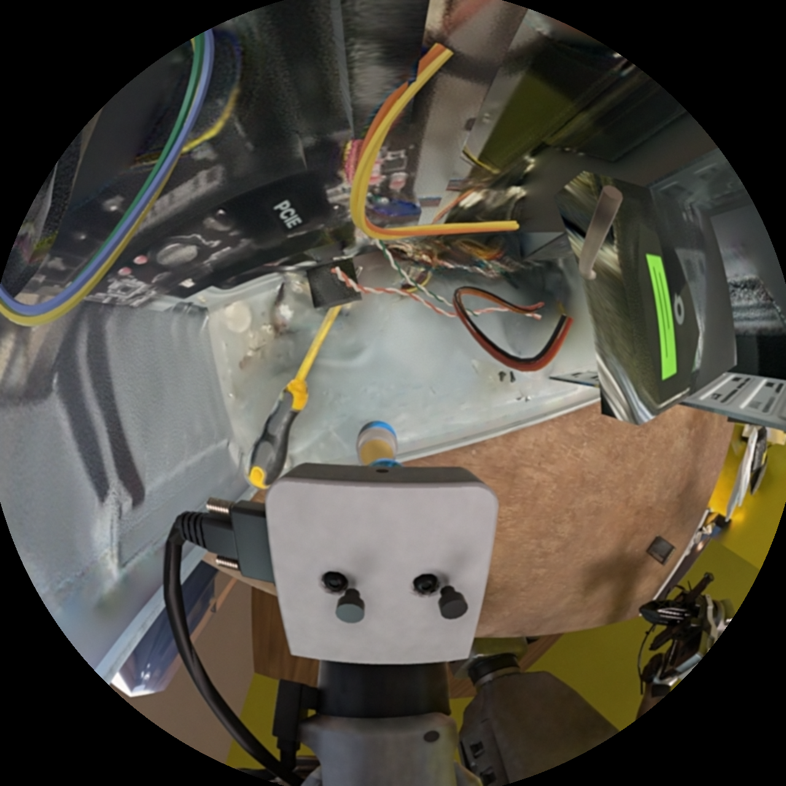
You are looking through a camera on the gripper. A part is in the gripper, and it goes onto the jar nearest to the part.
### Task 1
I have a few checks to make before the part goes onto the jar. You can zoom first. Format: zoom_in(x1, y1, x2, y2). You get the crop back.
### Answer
zoom_in(320, 400, 440, 520)
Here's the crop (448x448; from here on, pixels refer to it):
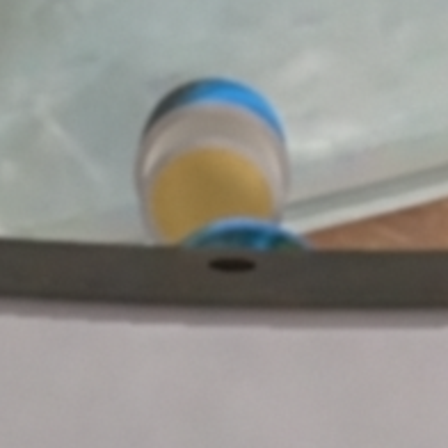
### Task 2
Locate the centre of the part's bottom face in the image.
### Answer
(242, 319)
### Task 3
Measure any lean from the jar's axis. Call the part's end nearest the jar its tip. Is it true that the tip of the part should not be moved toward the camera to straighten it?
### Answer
No
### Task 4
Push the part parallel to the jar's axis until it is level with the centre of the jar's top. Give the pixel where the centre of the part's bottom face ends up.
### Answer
(239, 251)
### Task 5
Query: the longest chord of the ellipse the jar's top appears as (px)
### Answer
146
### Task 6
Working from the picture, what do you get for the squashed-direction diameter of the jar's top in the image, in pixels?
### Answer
134
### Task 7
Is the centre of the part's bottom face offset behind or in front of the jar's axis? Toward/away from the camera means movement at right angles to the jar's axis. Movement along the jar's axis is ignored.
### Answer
Behind
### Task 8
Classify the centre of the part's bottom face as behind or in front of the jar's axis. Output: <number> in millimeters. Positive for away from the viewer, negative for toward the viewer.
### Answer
9.3
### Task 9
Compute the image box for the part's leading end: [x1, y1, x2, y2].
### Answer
[140, 219, 343, 415]
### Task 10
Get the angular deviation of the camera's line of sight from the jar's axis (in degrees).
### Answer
20
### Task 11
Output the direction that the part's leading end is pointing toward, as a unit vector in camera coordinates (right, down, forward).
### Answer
[-0.04, 0.15, 0.99]
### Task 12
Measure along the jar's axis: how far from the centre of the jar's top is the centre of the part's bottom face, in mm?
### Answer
28.9 mm
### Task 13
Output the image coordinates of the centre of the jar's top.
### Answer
(211, 206)
